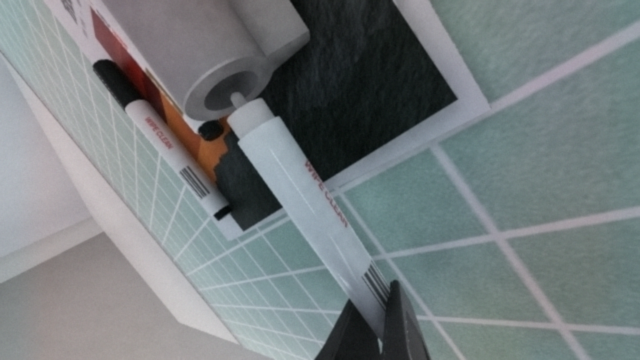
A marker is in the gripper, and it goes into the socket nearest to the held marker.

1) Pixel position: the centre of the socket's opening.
[232, 92]

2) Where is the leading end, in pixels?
[233, 93]

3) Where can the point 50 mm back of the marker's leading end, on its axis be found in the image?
[320, 220]

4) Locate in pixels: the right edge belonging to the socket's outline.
[257, 75]

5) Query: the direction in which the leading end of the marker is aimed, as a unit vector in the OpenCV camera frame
[-0.54, -0.82, -0.20]

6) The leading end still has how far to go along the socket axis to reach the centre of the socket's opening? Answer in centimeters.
0.2 cm

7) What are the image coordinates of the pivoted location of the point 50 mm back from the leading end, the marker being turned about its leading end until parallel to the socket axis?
[325, 223]

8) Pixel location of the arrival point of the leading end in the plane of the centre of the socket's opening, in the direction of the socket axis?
[229, 87]

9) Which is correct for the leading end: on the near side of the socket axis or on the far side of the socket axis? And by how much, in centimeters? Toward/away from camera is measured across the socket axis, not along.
near side, 0.3 cm

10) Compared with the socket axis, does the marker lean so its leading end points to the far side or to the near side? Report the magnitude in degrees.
near side, 6.8°
